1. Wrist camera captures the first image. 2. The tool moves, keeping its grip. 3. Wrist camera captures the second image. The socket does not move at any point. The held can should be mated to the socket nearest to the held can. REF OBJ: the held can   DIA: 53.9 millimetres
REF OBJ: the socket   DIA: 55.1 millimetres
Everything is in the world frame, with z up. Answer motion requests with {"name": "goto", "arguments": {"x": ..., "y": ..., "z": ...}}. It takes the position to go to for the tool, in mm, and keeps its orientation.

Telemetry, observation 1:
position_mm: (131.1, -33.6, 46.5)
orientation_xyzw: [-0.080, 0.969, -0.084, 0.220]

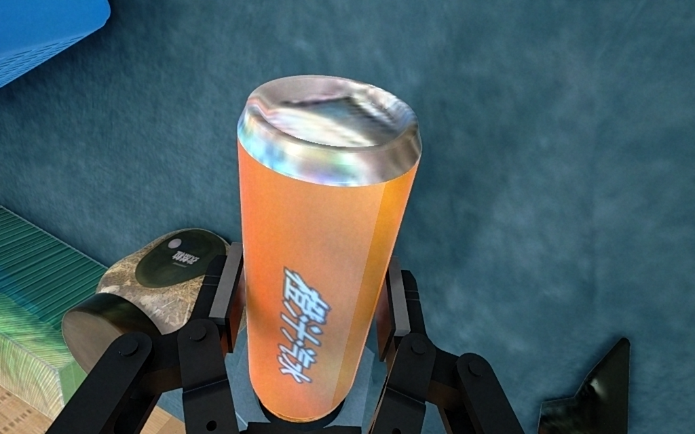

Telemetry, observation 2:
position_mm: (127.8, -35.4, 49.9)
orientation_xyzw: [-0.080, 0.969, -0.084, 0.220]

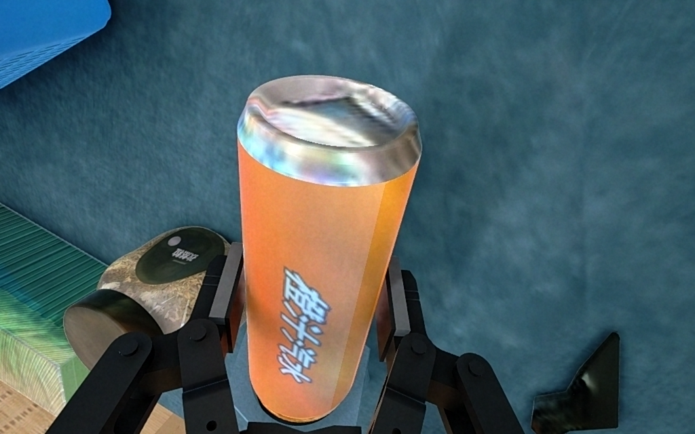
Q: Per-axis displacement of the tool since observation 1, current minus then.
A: (-3.3, -1.8, 3.4)
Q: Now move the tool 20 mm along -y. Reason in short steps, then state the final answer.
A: Now at (127.8, -35.4, 49.9)
Move by (0.0, -20.0, 0.0)
x: 127.8 + 0.0 = 127.8
y: -35.4 - 20.0 = -55.4
z: 49.9 + 0.0 = 49.9
Answer: {"name": "goto", "arguments": {"x": 127.8, "y": -55.4, "z": 49.9}}
